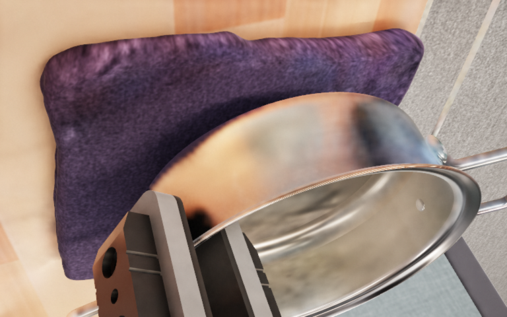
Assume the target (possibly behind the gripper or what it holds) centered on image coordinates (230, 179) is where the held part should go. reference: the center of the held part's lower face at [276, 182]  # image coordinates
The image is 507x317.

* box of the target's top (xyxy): [50, 48, 439, 292]
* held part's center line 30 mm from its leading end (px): [312, 271]
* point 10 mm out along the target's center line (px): [240, 204]
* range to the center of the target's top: 19.1 cm
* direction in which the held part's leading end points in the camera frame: [-0.31, -0.79, 0.52]
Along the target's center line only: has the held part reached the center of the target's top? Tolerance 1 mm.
no
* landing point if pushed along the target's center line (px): [263, 153]
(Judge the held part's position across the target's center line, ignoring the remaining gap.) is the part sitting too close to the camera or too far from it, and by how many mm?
too close to the camera, 5.9 mm
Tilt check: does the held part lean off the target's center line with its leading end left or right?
right
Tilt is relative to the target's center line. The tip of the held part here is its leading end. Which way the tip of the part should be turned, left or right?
It should be turned to the left.
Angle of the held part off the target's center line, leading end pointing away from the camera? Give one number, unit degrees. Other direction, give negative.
-3
